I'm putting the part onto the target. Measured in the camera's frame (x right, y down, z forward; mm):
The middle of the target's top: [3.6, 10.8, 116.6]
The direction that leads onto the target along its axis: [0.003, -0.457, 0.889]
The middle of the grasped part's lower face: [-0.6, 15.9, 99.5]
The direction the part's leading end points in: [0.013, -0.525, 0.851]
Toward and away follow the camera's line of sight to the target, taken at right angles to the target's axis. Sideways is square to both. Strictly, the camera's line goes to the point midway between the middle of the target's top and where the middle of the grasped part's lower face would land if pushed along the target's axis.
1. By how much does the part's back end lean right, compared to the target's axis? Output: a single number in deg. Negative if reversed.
-1
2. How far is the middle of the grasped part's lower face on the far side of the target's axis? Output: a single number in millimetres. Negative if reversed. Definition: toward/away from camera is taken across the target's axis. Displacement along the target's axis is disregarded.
-3.4
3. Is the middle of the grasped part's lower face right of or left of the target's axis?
left
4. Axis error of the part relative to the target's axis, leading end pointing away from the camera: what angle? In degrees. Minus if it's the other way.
-4
